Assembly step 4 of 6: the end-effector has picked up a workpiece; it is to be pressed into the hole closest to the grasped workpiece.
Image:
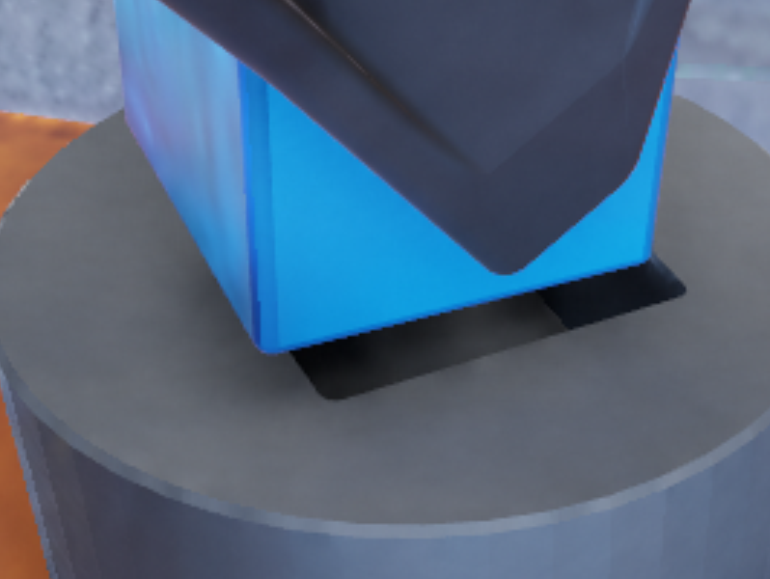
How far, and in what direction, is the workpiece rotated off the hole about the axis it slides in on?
2 degrees clockwise

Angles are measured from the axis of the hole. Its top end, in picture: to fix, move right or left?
left

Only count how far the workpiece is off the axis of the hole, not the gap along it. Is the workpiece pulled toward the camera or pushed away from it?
pulled

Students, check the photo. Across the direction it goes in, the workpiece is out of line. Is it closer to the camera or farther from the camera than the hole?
Closer

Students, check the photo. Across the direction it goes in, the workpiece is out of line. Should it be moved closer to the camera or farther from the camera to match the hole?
Farther

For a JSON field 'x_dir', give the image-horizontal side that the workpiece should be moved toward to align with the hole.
right

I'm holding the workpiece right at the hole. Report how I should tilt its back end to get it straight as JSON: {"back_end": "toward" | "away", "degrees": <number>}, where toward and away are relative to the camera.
{"back_end": "away", "degrees": 4}

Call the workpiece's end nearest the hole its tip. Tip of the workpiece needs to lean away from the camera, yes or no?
No

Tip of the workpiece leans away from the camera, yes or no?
Yes
